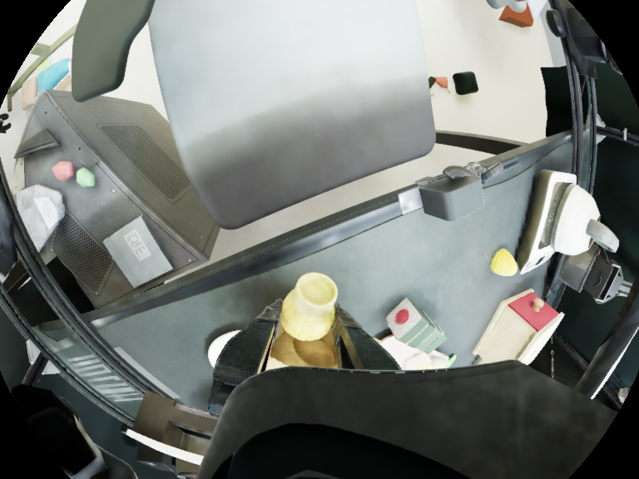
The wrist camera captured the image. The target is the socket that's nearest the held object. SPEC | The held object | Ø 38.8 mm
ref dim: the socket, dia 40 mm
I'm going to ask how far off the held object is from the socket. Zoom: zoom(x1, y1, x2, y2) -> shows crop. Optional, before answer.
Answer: zoom(250, 230, 420, 400)
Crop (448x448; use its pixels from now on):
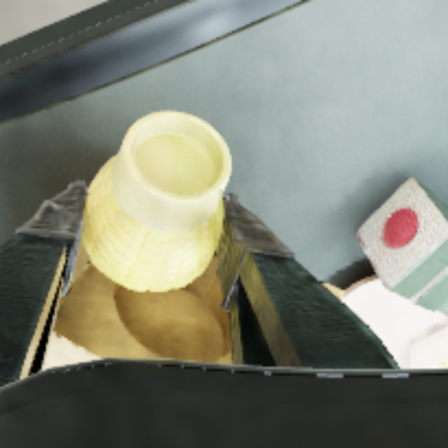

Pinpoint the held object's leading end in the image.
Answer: (146, 231)

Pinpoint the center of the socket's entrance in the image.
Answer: (183, 300)

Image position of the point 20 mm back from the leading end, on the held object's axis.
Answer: (161, 195)

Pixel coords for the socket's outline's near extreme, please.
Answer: (158, 356)

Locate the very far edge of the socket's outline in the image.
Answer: (205, 250)

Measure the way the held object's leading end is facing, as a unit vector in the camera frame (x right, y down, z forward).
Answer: [-0.23, 0.72, 0.66]

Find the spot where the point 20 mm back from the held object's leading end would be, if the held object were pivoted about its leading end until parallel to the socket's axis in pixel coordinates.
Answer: (165, 186)

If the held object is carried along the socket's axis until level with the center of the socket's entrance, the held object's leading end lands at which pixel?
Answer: (137, 253)

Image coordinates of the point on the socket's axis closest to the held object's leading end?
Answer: (195, 280)

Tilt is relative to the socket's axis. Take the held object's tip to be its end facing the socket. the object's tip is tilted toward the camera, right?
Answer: no

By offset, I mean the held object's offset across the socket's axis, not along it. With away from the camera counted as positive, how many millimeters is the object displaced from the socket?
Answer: 8.3 mm

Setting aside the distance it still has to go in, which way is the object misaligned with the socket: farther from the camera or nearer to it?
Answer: Farther

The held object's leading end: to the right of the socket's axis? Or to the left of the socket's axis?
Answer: Left

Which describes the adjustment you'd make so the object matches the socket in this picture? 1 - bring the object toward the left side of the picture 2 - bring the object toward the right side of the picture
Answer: 2
